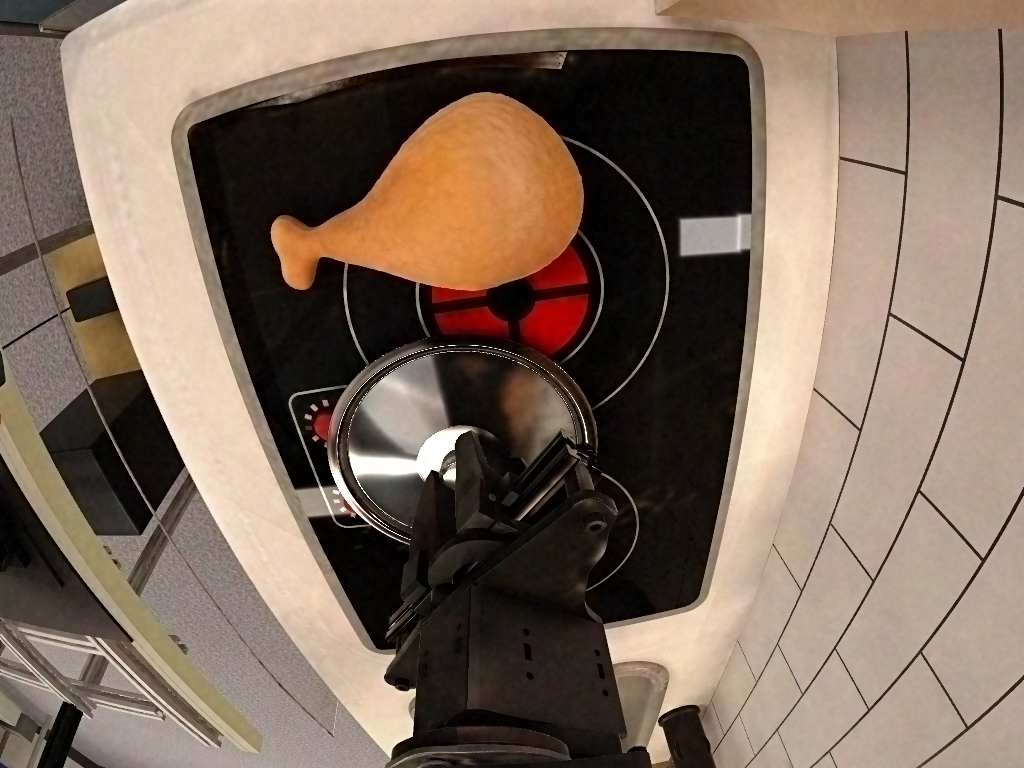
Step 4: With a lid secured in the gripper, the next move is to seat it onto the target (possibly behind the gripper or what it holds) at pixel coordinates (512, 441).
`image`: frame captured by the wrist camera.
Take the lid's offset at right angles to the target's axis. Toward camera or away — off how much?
1.4 mm away from the camera.

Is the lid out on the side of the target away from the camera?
Yes

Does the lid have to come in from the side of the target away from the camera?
Yes

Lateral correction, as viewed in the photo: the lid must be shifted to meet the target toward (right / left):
Right

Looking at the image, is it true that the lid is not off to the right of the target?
Yes
